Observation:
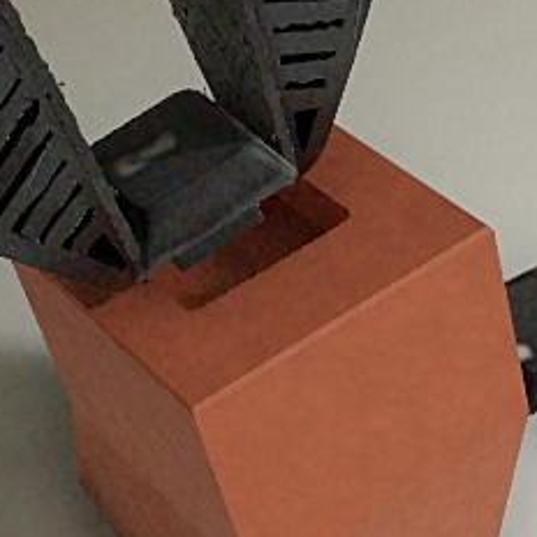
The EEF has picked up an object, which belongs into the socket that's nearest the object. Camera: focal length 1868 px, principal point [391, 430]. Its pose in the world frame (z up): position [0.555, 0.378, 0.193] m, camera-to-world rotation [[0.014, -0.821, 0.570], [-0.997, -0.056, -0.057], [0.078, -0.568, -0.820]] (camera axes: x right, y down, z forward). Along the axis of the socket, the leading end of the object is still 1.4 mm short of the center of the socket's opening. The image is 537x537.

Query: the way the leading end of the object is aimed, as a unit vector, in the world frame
[-0.13, -0.33, -0.93]
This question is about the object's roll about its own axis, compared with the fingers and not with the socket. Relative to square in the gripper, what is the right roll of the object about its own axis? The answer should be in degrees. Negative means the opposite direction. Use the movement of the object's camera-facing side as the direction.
-0.8
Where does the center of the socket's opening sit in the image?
[221, 222]
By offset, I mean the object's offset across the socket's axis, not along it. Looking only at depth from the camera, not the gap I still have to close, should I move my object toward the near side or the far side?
Toward the far side.
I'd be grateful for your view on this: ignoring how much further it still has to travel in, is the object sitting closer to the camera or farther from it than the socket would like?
closer
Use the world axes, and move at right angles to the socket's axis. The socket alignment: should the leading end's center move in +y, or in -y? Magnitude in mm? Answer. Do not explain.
-y, 2 mm
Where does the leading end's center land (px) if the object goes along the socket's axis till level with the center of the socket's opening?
[203, 234]
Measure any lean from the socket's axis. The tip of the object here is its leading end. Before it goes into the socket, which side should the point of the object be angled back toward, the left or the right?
It should be angled back toward the left.
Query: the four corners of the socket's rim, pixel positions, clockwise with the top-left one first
[92, 230], [250, 140], [356, 215], [190, 314]
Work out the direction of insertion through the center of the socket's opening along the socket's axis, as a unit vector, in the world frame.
[-0.19, -0.27, -0.94]
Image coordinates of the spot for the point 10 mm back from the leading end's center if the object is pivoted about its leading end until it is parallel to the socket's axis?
[173, 143]
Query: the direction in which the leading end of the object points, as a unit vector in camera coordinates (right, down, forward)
[0.26, 0.65, 0.71]
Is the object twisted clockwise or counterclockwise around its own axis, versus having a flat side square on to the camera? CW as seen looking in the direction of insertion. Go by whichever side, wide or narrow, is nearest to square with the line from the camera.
counterclockwise
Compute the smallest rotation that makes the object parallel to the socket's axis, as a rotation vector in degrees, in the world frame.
[4, 4, -2]
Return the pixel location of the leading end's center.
[200, 223]
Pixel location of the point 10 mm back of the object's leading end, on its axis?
[166, 148]
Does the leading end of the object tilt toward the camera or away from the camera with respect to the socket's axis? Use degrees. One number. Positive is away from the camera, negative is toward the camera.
2.5
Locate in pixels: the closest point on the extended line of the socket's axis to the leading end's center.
[218, 211]
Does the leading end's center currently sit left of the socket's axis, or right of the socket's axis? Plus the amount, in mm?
left, 2 mm
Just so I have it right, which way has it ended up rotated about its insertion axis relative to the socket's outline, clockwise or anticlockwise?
Clockwise
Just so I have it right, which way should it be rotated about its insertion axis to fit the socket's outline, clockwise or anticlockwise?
Anticlockwise
